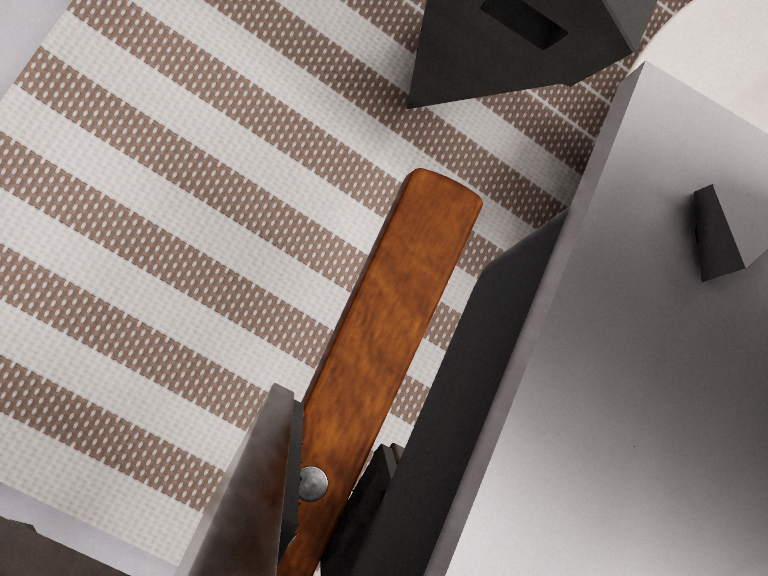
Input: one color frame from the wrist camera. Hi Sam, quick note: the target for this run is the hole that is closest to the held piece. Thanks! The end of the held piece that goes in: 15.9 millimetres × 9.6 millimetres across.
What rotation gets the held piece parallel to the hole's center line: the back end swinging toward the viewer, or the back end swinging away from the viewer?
away
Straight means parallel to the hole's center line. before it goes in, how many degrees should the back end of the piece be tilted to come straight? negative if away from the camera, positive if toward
-4°
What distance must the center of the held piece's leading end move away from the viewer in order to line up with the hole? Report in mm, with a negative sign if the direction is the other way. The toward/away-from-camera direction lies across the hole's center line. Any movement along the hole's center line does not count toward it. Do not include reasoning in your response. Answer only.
0
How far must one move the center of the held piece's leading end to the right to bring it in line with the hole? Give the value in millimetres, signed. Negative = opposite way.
0
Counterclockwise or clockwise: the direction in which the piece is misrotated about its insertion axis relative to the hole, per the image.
counterclockwise
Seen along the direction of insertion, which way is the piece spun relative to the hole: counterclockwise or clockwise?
It's spun counterclockwise.
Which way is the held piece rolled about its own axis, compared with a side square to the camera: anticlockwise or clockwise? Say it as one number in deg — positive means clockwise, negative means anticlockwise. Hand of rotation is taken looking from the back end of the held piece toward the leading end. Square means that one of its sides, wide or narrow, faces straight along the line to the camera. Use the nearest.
0
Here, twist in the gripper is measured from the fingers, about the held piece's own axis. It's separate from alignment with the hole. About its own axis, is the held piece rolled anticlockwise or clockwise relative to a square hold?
anticlockwise
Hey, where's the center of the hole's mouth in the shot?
(523, 20)
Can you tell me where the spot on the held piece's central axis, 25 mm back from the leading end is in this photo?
(393, 300)
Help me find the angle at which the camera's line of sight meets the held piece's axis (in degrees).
67
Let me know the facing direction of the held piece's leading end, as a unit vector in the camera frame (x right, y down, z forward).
[0.41, -0.88, 0.25]
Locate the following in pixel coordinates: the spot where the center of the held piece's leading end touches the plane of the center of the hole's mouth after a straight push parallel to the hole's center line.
(522, 18)
